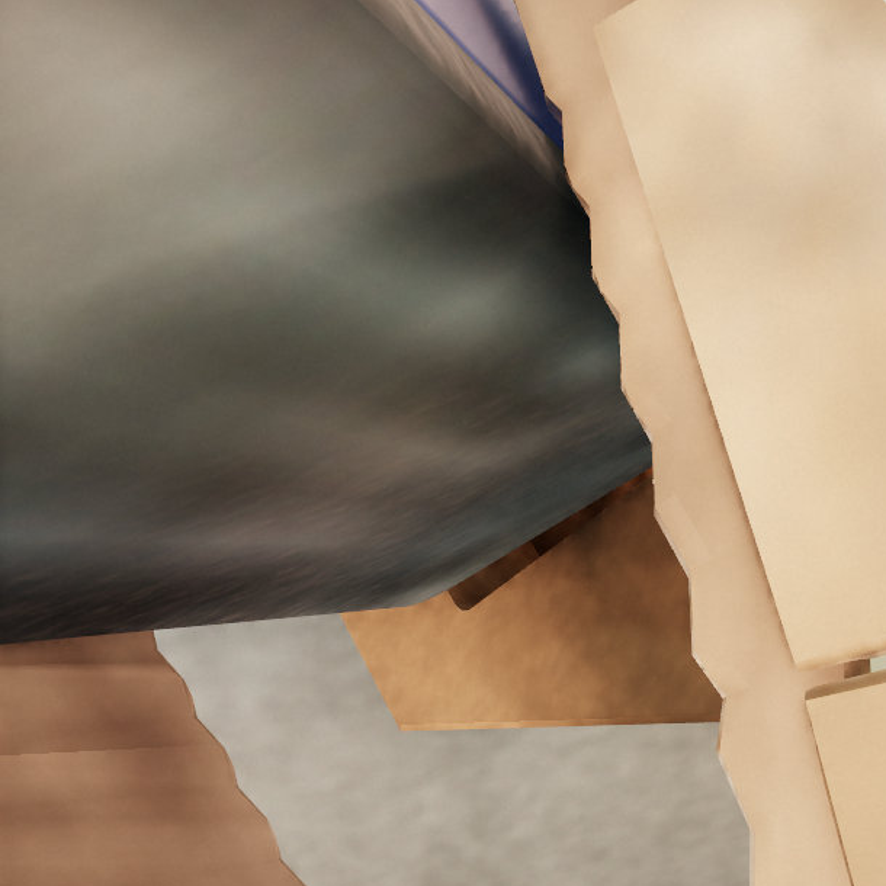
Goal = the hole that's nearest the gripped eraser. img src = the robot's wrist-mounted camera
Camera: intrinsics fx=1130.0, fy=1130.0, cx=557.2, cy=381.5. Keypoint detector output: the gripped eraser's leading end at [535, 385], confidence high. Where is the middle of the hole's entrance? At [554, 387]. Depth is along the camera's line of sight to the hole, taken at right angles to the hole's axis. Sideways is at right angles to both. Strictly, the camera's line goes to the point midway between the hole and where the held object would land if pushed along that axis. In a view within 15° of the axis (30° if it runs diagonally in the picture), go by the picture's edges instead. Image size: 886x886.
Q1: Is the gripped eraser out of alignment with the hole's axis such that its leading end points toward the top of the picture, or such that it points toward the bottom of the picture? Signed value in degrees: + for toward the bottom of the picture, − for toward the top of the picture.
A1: -1.2

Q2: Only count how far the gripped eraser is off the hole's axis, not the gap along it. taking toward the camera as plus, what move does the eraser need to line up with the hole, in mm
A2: -1.6 mm

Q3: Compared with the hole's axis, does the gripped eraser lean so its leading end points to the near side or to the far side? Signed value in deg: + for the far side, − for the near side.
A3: +3.1

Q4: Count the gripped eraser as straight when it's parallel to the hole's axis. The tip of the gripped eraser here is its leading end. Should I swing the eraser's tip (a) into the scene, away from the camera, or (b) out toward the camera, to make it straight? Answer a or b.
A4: b

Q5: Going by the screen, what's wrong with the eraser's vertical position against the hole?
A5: It's low

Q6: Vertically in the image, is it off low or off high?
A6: Low

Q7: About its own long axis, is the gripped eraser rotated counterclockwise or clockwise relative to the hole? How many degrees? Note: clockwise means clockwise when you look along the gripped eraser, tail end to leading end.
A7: 5.6 degrees clockwise
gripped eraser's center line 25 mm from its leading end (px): [444, 349]
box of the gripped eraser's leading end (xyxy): [324, 165, 780, 603]
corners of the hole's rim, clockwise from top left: [343, 407], [646, 161], [801, 362], [461, 615]
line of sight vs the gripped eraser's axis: 22.5 degrees
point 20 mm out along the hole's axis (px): [485, 354]

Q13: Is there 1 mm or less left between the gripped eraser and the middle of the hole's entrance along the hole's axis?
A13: no
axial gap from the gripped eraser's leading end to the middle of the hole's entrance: 8.5 mm
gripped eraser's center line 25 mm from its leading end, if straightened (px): [435, 339]
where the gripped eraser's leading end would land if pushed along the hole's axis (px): [562, 397]
